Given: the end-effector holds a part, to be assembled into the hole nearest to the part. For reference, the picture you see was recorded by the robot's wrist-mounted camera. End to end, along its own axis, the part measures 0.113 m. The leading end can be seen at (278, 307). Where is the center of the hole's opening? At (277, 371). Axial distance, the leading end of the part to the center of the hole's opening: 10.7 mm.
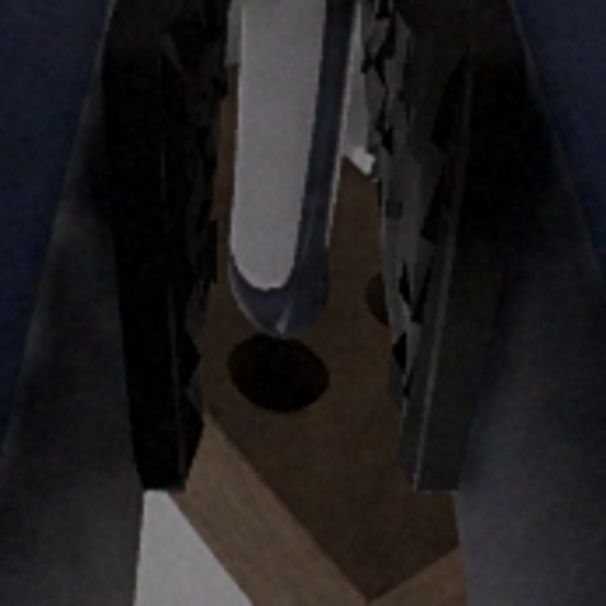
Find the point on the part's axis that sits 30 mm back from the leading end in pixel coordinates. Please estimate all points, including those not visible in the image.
(285, 108)

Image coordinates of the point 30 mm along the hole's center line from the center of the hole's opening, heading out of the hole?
(281, 169)

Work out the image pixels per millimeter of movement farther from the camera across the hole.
7.0

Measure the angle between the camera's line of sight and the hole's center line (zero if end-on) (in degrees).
39°

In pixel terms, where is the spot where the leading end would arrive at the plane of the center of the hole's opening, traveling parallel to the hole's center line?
(277, 371)

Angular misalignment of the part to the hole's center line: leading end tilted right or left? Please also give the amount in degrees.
0°

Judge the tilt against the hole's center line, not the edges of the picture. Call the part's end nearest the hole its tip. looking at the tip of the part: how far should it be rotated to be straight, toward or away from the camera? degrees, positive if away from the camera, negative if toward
-8°

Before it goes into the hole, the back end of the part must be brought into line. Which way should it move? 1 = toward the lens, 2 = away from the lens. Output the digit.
2

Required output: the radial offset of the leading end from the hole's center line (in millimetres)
0 mm

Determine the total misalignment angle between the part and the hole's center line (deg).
8°
